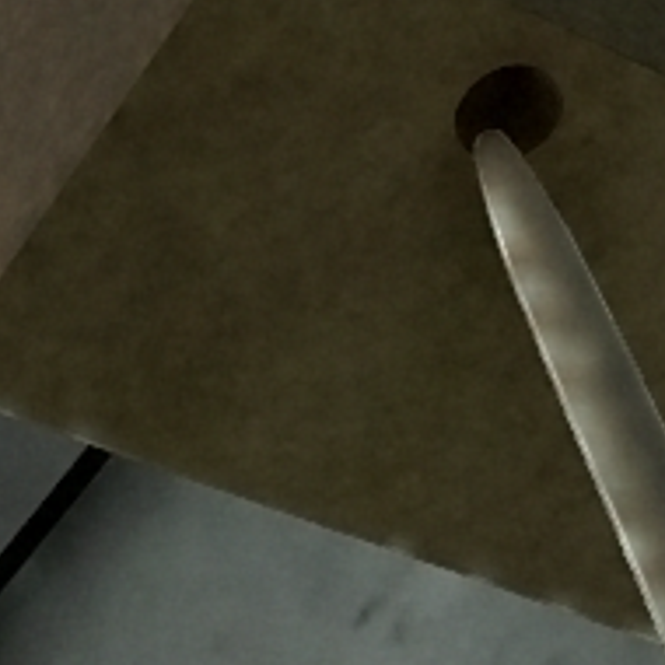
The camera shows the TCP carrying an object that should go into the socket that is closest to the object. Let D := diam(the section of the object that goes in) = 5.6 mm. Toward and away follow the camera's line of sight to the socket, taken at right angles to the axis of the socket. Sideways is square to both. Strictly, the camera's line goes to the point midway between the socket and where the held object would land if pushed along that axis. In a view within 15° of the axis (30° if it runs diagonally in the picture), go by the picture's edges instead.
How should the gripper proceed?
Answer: Tilt the object's rear end 3 degrees right and 4 degrees away from the camera, pivoting on its leading end. Shift the object 2.3 mm right. Then guide it straight in.
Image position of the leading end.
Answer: [488, 139]
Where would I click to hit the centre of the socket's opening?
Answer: [509, 113]
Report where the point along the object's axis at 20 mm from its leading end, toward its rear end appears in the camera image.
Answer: [557, 293]
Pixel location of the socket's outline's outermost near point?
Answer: [486, 73]
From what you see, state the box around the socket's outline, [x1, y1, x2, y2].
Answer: [453, 64, 563, 160]
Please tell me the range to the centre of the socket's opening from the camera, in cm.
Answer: 25.4 cm
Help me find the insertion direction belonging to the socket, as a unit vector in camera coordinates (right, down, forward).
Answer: [-0.30, -0.49, 0.82]
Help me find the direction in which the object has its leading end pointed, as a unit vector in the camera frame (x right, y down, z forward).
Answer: [-0.23, -0.46, 0.86]
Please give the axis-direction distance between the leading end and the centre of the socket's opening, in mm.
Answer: 1.2
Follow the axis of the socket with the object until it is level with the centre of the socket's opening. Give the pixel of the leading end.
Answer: [483, 130]
